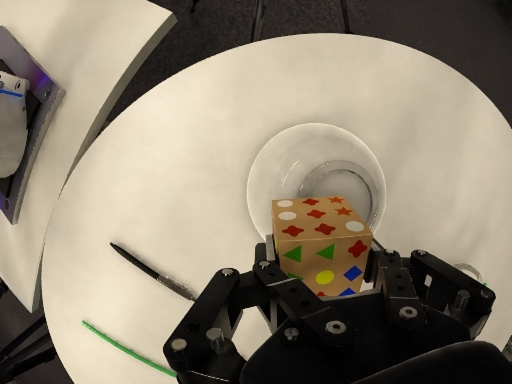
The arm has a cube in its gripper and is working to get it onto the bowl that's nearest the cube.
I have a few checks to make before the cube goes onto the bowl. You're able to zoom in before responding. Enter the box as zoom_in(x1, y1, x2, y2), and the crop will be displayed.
zoom_in(200, 160, 420, 380)
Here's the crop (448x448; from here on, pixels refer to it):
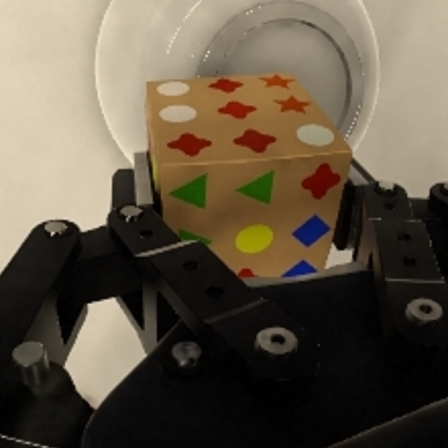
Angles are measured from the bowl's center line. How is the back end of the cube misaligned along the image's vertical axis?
Tilted down
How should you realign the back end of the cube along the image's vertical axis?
Tilt it up
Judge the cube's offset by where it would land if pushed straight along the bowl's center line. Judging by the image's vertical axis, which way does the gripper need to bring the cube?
Up
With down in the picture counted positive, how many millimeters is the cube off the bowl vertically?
15.8 mm
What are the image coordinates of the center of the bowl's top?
(283, 93)
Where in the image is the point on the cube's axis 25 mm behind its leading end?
(231, 179)
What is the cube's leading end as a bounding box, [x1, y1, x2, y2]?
[144, 70, 292, 202]
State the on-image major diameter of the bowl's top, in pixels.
147
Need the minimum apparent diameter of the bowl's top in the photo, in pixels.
131
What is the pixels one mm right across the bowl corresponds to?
2.3
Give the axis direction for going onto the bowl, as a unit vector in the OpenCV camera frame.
[-0.01, -0.13, 0.99]
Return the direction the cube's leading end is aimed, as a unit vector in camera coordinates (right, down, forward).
[0.00, -0.38, 0.93]
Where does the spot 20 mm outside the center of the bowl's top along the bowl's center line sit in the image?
(301, 103)
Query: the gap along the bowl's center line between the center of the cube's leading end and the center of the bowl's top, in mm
10.4
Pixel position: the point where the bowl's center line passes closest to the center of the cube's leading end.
(292, 98)
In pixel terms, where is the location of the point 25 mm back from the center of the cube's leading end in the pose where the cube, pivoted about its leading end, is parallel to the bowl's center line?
(234, 162)
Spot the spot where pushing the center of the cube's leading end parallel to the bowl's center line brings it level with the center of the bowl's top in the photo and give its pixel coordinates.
(212, 133)
